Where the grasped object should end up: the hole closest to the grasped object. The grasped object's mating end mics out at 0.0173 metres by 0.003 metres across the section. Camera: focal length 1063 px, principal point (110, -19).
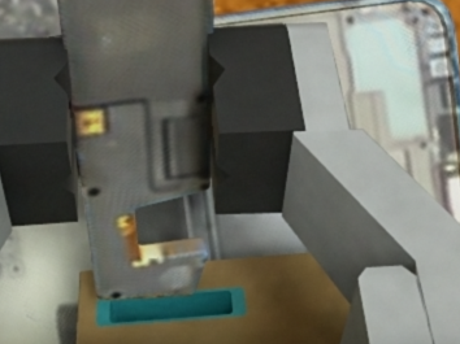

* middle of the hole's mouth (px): (170, 306)
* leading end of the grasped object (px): (148, 293)
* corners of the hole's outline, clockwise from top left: (109, 299), (230, 290), (233, 313), (109, 323)
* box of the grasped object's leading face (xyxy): [100, 279, 196, 305]
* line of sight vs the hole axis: 39 degrees
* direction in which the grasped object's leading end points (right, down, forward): [0.04, 0.77, 0.63]
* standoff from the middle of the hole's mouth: 3.4 mm
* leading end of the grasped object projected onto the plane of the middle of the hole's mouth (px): (151, 307)

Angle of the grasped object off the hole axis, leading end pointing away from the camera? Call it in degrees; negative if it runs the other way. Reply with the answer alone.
+6

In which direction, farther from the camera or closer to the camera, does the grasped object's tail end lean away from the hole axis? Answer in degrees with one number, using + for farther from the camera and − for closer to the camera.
-6

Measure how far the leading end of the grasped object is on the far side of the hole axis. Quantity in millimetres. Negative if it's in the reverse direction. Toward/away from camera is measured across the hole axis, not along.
+0.4

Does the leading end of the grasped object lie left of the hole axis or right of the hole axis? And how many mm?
left, 3.0 mm

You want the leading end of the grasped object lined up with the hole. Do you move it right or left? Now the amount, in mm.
right, 3.0 mm

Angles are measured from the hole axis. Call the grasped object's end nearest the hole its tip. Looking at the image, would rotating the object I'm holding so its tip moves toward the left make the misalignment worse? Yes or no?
Yes

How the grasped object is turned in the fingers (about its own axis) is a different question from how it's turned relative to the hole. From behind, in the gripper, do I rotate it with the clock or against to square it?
with

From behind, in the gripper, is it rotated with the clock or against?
against

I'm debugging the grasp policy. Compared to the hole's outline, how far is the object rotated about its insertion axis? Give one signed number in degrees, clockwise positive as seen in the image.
-7°

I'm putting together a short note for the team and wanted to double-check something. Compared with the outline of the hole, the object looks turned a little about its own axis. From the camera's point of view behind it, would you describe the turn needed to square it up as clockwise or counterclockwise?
Clockwise
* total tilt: 8 degrees
